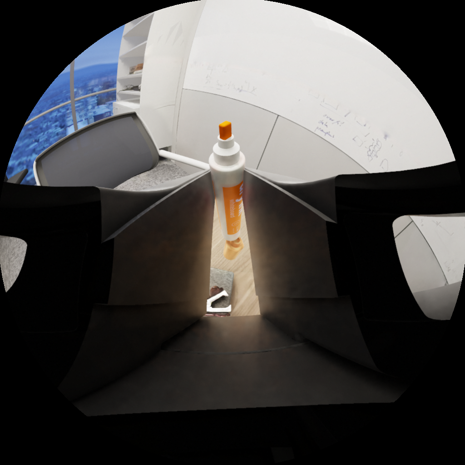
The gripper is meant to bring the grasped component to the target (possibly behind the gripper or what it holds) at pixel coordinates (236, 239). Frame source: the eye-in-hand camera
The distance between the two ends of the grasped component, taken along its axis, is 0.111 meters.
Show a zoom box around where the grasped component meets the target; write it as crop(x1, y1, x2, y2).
crop(190, 180, 290, 280)
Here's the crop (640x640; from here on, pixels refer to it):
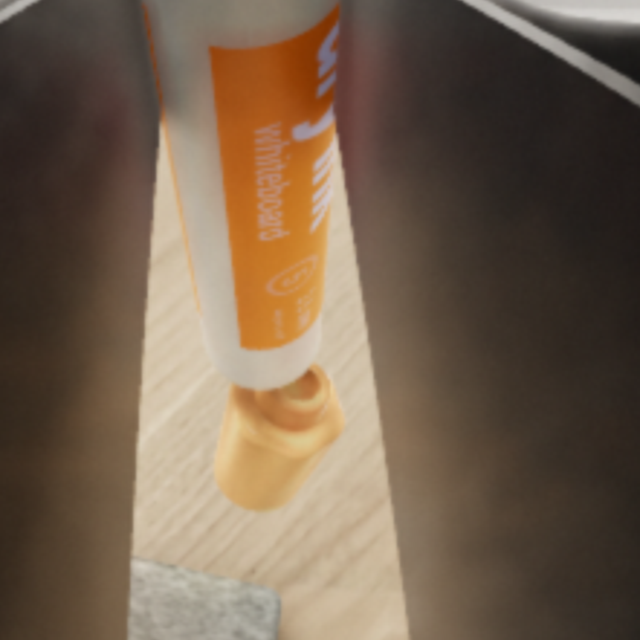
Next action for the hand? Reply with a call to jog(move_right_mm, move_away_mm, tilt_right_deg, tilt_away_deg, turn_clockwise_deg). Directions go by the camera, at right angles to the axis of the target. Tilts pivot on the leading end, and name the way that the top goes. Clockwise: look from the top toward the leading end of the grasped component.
jog(8.0, -0.3, 8, 20, 0)
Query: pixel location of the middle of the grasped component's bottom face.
[261, 335]
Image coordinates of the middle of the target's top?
[299, 381]
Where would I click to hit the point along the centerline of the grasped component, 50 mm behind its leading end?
[252, 157]
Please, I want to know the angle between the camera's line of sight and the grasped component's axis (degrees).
22.5°
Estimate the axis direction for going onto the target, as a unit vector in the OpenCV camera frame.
[-0.24, 0.60, 0.76]
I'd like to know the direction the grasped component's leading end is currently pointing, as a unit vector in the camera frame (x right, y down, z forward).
[0.01, 0.38, 0.92]
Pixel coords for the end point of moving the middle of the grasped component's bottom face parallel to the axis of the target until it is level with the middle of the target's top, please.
[252, 360]
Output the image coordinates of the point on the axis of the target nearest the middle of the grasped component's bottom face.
[310, 358]
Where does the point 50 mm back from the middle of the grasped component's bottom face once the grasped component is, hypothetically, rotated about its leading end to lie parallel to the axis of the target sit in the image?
[361, 79]
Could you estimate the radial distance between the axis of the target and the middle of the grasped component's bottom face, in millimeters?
8.0 mm
